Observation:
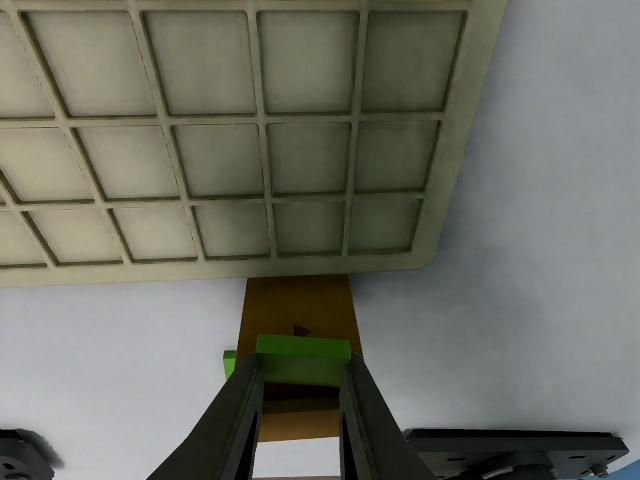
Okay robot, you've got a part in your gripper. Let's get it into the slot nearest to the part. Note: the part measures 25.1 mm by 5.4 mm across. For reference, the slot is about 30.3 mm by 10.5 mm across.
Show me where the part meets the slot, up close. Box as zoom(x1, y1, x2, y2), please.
zoom(220, 310, 380, 470)
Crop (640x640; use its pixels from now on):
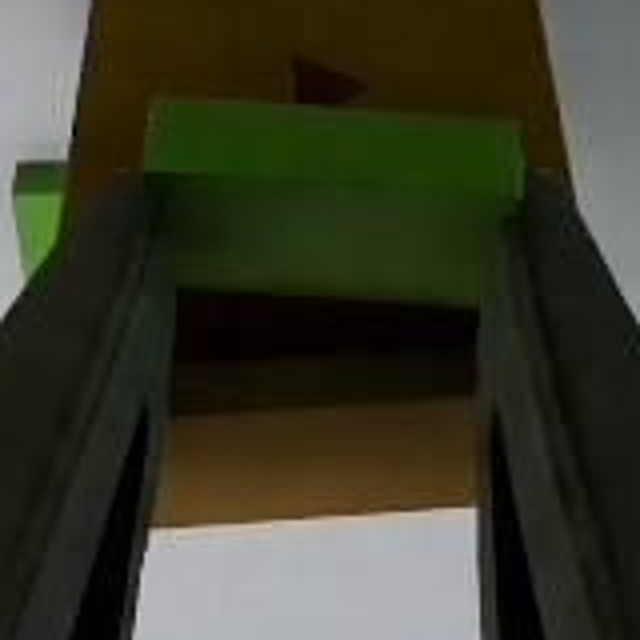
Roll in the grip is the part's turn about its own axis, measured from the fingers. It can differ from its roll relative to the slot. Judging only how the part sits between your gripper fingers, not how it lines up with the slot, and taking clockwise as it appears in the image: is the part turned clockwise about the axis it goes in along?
Yes
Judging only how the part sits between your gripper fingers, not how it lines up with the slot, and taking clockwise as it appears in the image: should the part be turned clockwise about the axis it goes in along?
No
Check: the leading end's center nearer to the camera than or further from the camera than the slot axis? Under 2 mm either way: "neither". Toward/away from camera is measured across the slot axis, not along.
neither
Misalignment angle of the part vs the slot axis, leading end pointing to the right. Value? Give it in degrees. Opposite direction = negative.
-2.0
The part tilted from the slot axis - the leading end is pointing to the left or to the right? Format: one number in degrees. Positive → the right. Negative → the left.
-2.0
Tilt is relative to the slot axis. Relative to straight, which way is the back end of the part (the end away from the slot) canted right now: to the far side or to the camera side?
Camera side
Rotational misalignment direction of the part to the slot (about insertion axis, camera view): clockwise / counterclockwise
clockwise
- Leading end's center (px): [328, 264]
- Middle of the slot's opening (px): [322, 291]
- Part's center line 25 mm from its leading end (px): [334, 144]
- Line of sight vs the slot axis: 28.6°
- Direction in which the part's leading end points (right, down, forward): [-0.06, 0.63, 0.77]
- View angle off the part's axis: 17.2°
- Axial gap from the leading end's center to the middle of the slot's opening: 0.45 cm
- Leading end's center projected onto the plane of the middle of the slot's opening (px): [330, 293]
